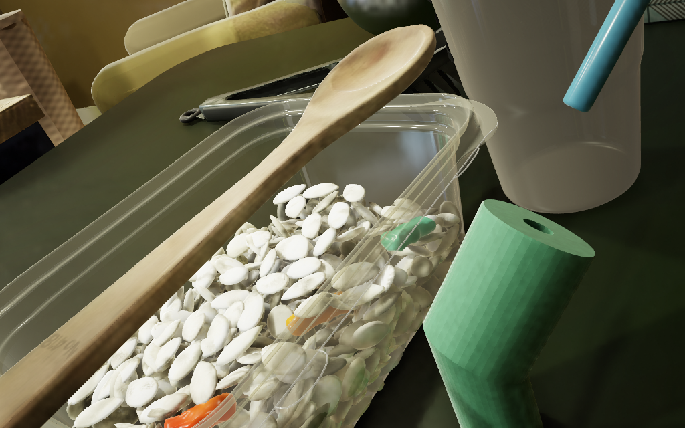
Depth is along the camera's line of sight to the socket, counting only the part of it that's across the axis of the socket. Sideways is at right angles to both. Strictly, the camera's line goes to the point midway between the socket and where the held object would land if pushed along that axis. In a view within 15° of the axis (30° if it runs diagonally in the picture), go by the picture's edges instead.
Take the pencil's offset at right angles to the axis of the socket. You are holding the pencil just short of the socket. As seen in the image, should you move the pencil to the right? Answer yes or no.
Yes
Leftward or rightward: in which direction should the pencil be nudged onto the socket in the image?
Rightward
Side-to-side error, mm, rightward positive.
-5.5 mm
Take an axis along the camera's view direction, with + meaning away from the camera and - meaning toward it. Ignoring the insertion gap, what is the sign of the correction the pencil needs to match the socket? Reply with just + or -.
+
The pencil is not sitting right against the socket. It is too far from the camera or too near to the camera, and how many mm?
Too near to the camera, by 2.8 mm.
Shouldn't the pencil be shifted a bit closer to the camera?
No
